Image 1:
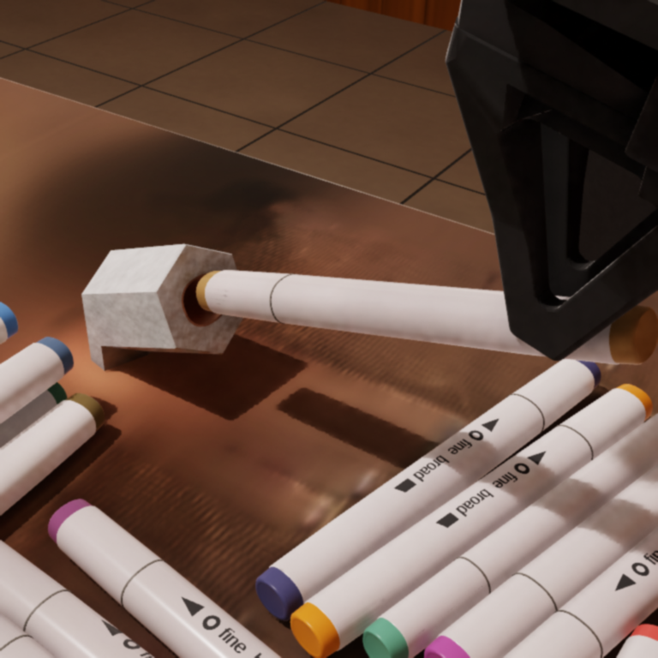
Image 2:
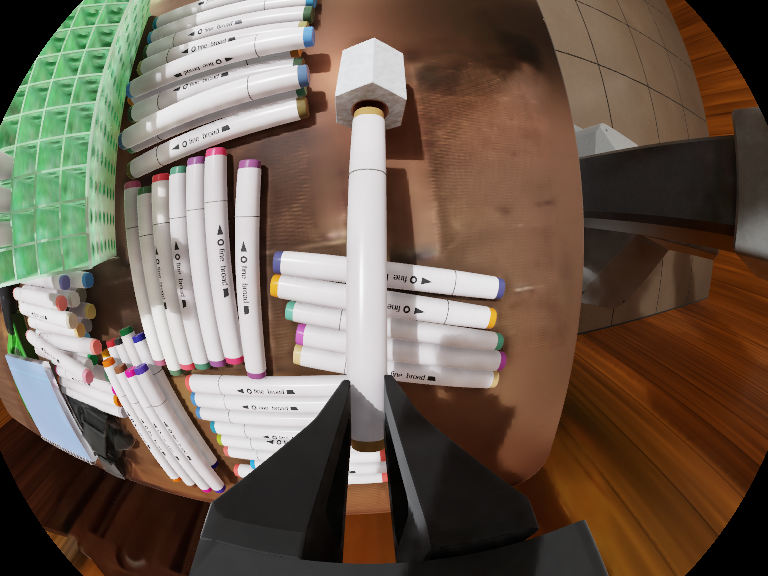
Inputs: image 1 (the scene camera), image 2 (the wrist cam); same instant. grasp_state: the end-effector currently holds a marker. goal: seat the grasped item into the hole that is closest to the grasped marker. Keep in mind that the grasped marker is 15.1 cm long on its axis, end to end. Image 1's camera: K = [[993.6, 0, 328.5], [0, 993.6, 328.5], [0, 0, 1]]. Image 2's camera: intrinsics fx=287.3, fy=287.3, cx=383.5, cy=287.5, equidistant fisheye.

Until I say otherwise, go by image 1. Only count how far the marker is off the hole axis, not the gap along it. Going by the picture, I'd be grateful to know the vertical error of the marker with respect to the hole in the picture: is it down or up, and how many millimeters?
Up, 3.1 mm

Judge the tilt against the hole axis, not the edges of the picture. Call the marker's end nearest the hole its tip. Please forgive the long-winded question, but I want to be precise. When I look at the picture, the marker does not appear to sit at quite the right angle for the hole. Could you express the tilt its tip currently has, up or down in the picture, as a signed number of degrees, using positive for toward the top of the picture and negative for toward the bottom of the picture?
+5°

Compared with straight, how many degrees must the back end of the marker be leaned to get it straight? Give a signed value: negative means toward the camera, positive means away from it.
-3°

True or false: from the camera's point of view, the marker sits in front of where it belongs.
True
